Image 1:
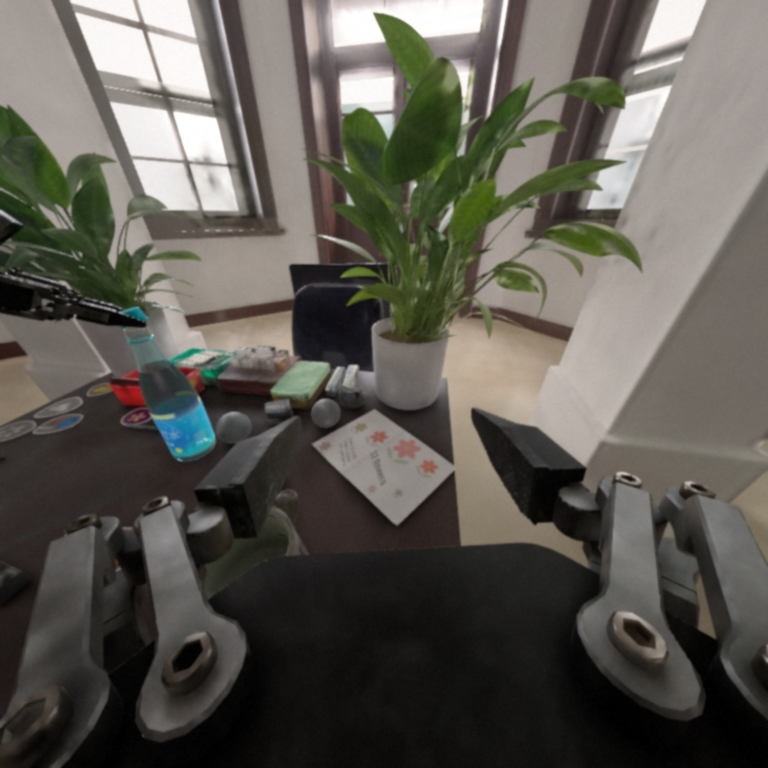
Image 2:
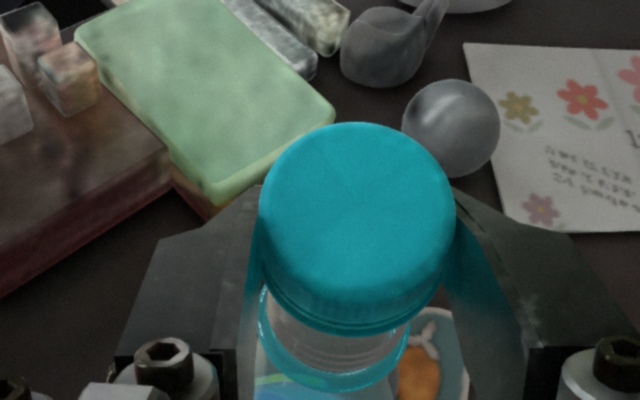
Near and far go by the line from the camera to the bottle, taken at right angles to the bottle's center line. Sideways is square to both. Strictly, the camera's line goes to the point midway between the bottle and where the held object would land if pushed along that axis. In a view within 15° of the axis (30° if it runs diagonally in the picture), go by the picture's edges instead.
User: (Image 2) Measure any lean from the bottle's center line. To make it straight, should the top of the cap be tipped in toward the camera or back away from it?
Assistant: It should be tipped 13 degrees back away from the camera.

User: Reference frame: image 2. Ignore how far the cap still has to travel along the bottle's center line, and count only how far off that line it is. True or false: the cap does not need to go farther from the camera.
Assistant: True

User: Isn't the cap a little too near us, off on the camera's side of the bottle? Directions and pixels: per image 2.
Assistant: No

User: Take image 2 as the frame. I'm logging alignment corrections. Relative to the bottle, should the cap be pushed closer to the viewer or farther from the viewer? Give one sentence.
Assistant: It should be pushed closer to the viewer.

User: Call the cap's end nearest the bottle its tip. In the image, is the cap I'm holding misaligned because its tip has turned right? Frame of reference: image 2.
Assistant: Yes

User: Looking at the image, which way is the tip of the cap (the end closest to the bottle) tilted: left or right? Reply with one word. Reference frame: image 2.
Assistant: right

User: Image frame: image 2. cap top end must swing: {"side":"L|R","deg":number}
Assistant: {"side":"R","deg":2}
